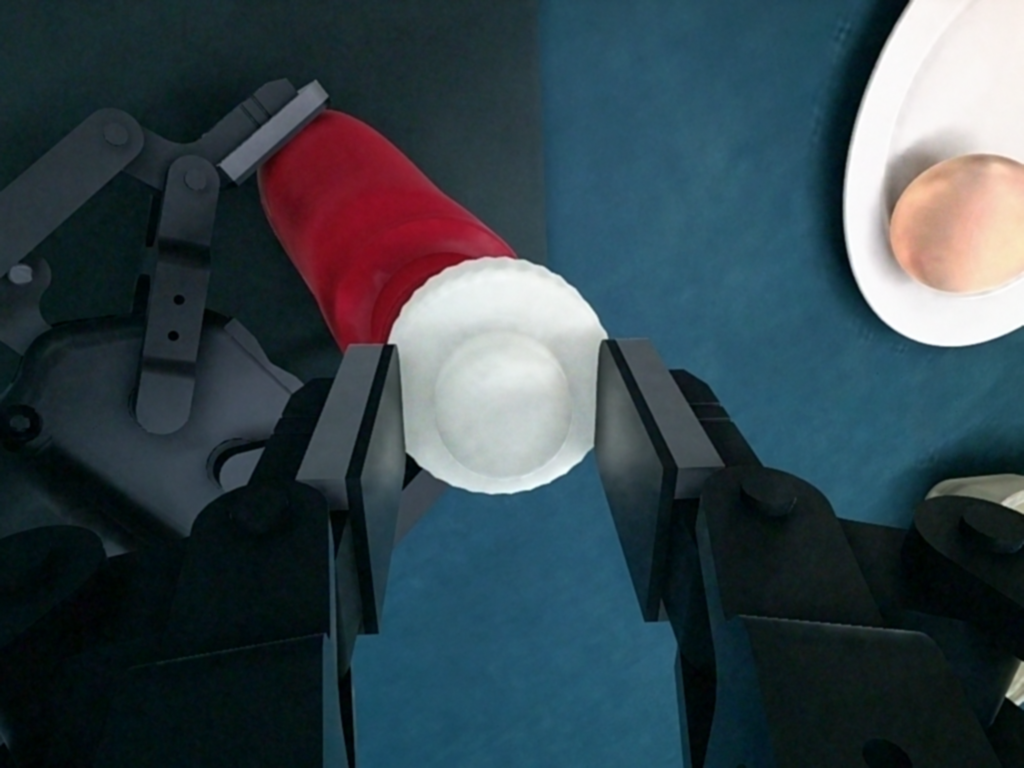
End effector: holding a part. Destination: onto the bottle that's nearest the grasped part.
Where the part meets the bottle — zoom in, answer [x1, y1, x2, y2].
[320, 110, 680, 470]
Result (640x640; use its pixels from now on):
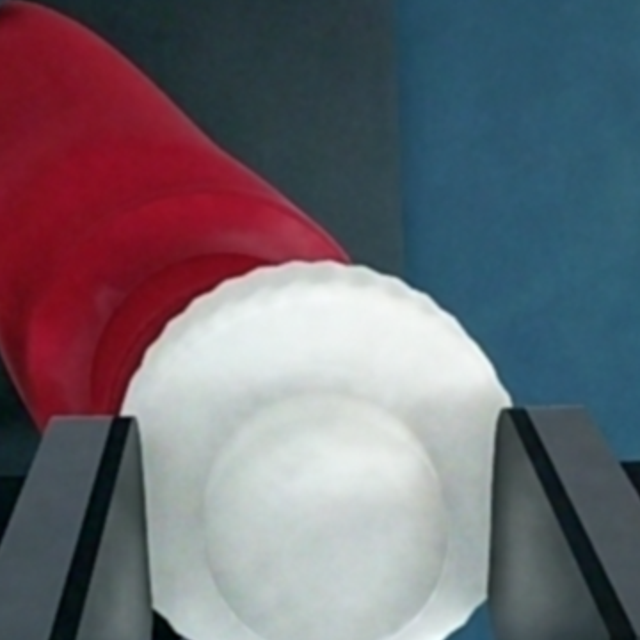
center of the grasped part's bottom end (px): (314, 457)
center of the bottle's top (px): (246, 414)
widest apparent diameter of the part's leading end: 390 px
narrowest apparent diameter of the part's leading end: 375 px
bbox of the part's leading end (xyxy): [118, 260, 506, 638]
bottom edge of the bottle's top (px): (251, 541)
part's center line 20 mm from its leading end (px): (323, 514)
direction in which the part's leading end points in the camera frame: [-0.06, -0.26, 0.96]
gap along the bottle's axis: 13.0 mm
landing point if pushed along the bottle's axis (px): (277, 413)
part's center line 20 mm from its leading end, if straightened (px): (386, 541)
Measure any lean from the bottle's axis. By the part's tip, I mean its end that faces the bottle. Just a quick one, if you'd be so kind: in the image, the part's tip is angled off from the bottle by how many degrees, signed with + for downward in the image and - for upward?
+8°
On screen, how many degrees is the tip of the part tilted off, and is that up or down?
8°, down
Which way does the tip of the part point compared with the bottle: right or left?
Right
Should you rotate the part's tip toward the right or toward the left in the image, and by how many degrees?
Toward the left, 15°
